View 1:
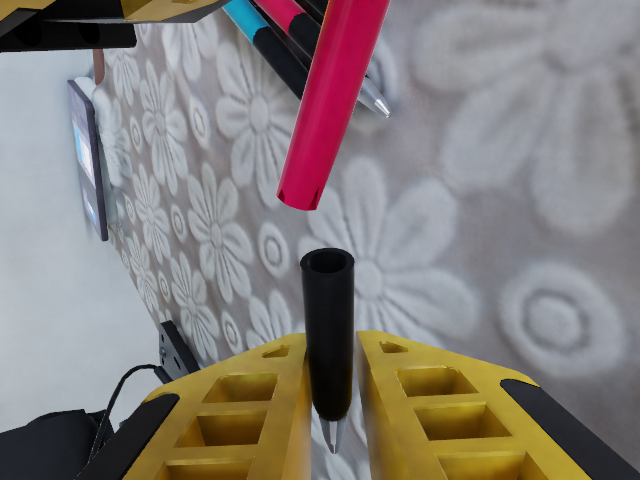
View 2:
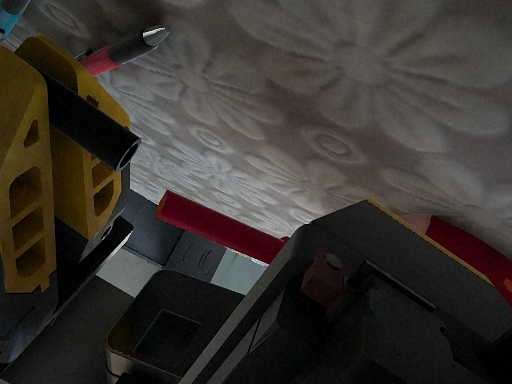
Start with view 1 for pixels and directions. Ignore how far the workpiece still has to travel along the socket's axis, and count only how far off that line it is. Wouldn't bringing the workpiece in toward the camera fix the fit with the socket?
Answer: No
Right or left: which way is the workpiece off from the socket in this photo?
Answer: It's off to the left.
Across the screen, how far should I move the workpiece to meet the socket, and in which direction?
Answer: 5 mm to the right
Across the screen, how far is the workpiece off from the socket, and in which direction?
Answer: 5 mm to the left
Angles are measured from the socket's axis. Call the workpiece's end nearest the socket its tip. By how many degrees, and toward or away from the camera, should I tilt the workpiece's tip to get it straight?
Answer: 3 degrees, toward the camera.
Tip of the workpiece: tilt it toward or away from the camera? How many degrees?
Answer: Toward, 3°
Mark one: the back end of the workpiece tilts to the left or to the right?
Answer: right
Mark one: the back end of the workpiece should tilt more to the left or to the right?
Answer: left
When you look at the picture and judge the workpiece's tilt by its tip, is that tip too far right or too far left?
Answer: The tip is too far left.
